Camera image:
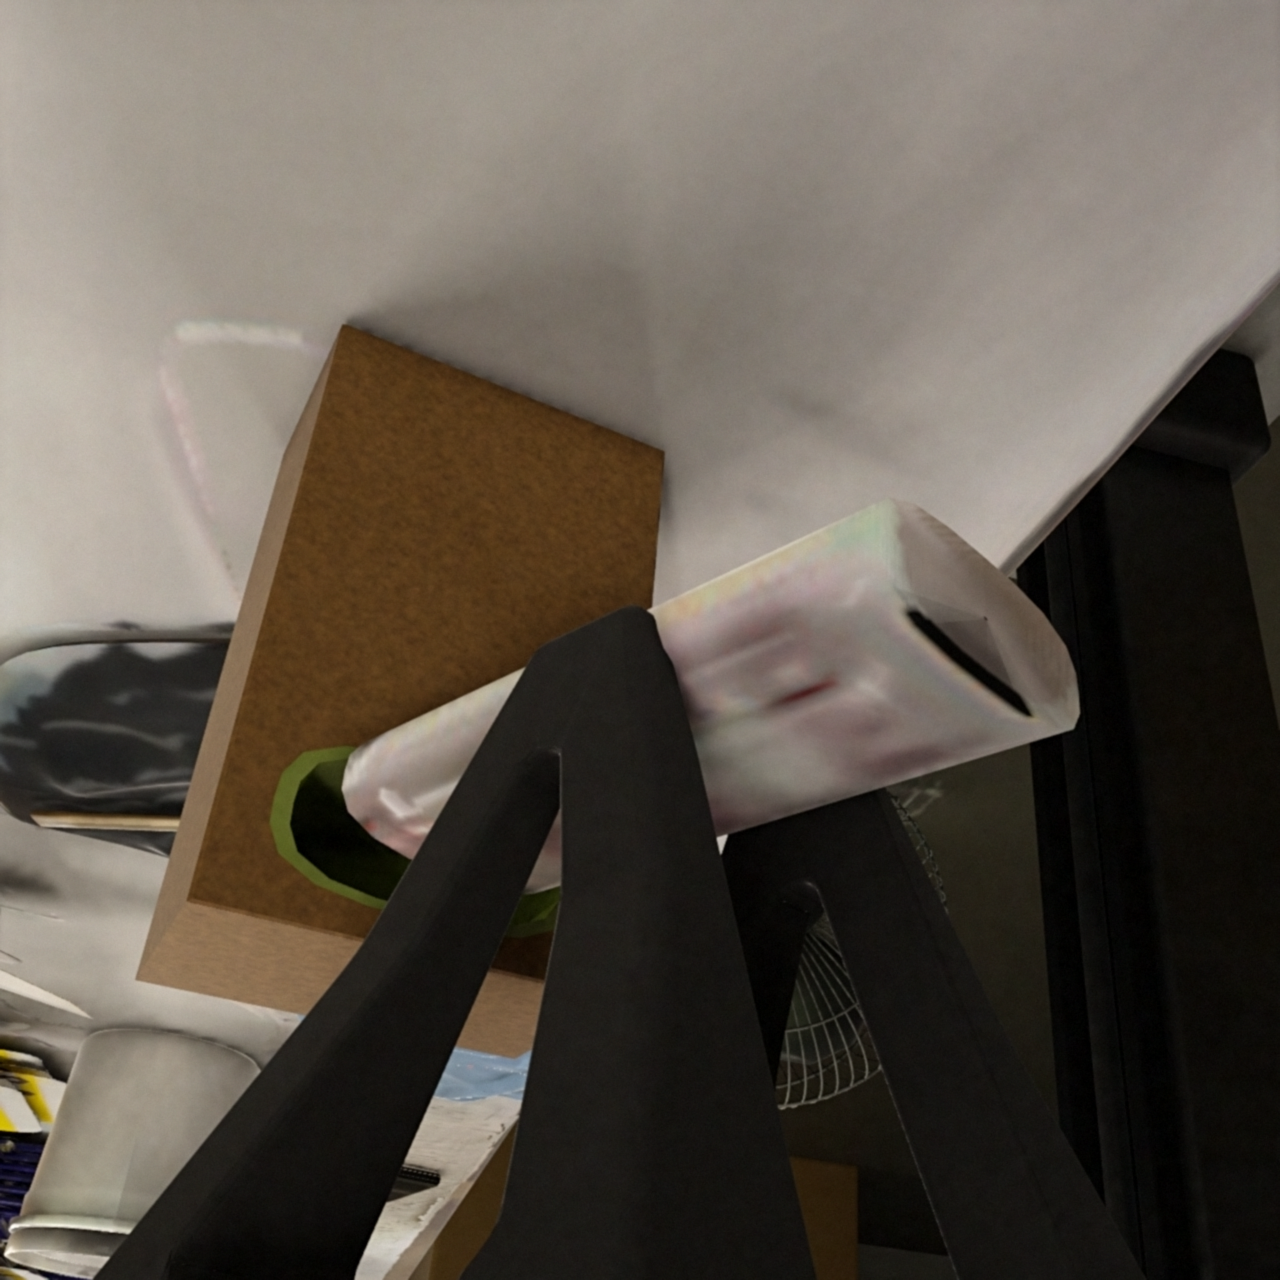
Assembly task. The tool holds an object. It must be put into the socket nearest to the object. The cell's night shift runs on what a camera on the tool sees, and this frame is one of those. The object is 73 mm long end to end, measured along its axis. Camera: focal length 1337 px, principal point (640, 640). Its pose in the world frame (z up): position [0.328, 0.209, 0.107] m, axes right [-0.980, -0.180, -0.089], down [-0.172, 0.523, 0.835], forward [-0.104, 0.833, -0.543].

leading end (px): (451, 820)
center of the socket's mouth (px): (433, 841)
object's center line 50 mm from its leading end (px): (776, 697)
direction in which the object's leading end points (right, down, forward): [-0.71, 0.32, 0.63]
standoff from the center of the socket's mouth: 7.3 mm
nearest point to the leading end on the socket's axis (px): (454, 821)
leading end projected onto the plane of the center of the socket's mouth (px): (430, 841)
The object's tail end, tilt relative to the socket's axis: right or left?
right
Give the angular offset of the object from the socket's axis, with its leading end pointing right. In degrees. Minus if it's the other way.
-18.2
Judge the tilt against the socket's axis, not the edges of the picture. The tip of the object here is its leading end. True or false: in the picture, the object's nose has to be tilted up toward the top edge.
False
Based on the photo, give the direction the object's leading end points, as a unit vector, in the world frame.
[0.58, 0.82, -0.01]
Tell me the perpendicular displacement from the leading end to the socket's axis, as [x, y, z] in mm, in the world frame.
[-0.3, 0.1, -0.1]
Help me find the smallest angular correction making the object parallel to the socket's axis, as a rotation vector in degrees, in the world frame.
[1, 0, 18]
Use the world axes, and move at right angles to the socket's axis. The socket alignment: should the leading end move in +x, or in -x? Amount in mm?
-x, 0.3 mm
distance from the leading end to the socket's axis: 0.4 mm
